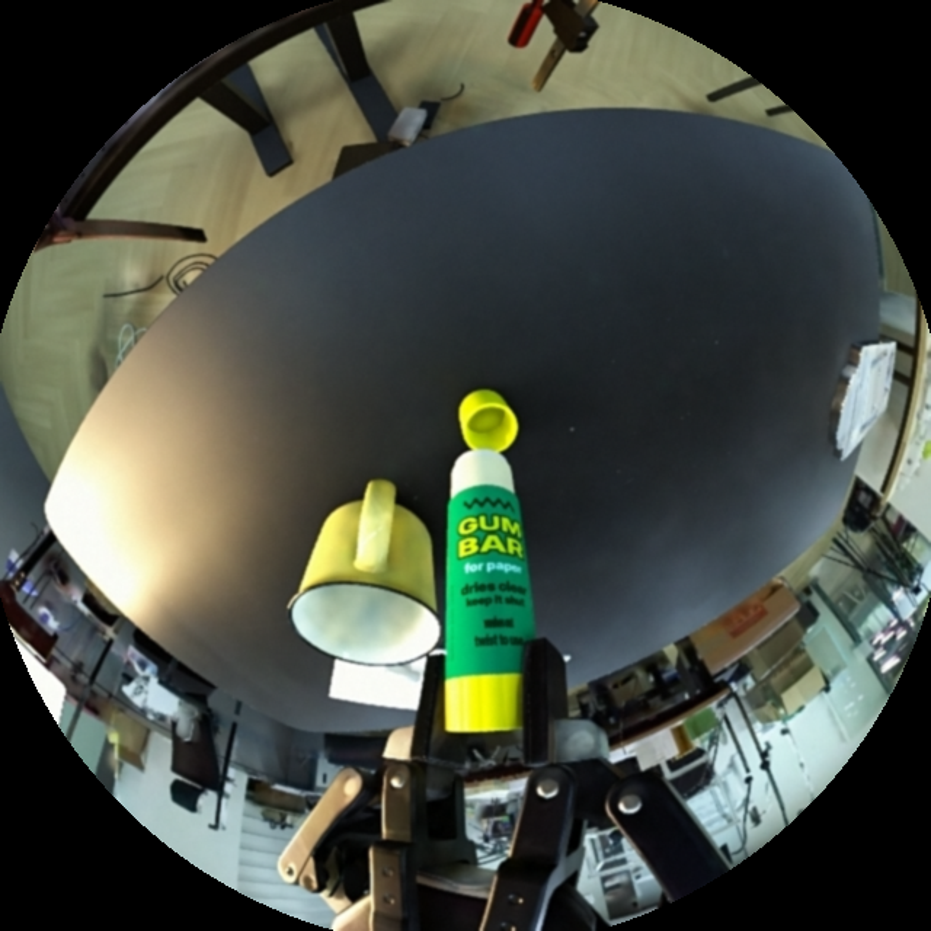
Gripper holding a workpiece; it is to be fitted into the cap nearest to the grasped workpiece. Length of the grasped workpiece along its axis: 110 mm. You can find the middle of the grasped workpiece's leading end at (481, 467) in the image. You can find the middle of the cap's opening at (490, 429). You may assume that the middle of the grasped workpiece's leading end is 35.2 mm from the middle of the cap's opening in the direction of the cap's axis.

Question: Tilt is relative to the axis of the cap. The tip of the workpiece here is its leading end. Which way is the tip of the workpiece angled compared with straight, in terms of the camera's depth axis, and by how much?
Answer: Toward the camera, 14°
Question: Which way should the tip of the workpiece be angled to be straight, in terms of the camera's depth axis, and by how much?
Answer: Away from the camera, 14°
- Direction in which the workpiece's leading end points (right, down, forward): [-0.01, -0.71, 0.70]
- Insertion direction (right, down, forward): [-0.10, -0.49, 0.87]
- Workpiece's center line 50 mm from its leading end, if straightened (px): (501, 539)
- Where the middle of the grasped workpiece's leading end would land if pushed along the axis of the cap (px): (472, 436)
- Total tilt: 17°
